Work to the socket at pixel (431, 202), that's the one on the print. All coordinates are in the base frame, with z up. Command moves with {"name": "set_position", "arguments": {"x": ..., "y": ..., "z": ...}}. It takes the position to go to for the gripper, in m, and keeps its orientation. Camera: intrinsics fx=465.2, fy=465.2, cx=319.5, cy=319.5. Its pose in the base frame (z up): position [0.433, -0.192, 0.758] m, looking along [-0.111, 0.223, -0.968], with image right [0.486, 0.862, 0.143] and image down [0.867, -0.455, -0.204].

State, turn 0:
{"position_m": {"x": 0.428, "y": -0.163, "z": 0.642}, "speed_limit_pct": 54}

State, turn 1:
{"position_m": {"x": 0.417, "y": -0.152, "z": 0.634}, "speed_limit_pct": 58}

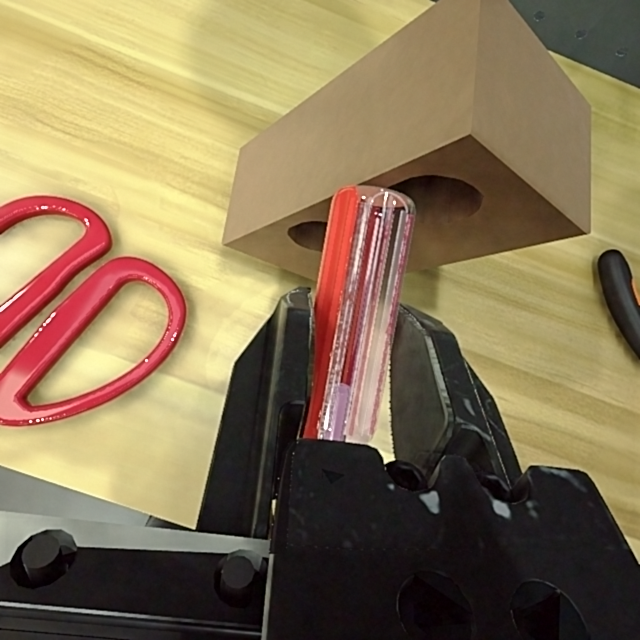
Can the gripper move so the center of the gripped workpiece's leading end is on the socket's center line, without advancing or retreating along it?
{"name": "set_position", "arguments": {"x": 0.427, "y": -0.139, "z": 0.632}}
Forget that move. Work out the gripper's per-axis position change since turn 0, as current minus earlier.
{"x": -0.011, "y": 0.011, "z": -0.008}
